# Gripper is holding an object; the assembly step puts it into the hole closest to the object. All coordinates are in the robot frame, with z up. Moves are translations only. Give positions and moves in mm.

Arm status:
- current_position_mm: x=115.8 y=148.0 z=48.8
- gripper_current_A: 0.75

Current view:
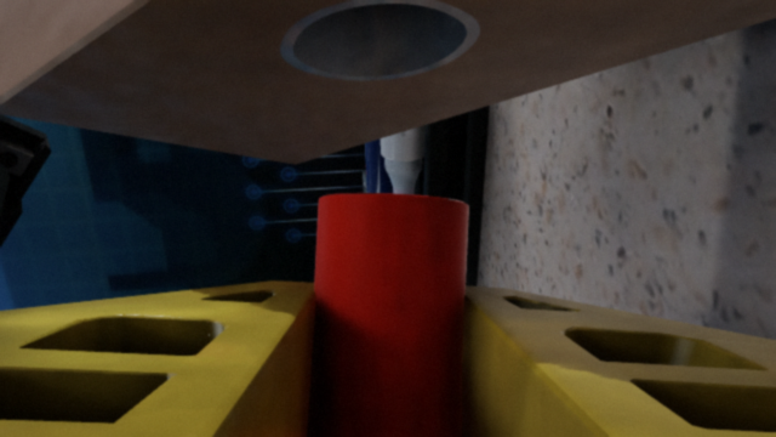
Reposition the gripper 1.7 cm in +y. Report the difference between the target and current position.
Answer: x=0.0 y=17.0 z=0.0

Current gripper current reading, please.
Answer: 0.75 A
